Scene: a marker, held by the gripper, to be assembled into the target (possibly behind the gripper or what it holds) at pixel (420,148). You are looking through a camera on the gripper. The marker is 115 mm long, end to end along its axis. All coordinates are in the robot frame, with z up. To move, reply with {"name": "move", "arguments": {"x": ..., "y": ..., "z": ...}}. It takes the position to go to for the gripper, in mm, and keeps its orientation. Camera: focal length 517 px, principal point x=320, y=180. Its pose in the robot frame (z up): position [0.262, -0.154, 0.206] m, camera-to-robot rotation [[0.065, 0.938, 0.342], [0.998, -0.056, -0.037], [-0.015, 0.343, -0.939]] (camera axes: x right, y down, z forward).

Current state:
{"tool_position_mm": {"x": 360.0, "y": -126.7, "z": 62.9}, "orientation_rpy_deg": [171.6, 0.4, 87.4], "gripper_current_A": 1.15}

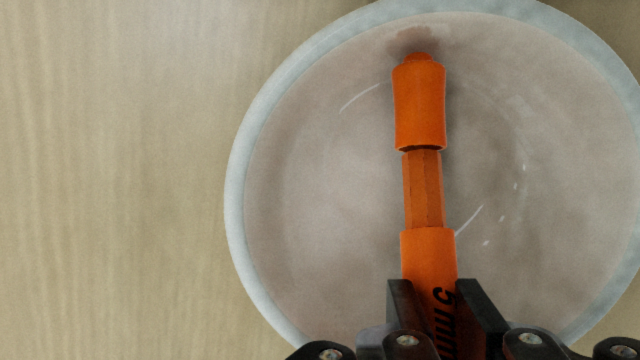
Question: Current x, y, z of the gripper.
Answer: {"x": 360.0, "y": -126.7, "z": 62.9}
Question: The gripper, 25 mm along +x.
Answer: {"name": "move", "arguments": {"x": 385.0, "y": -126.7, "z": 62.9}}
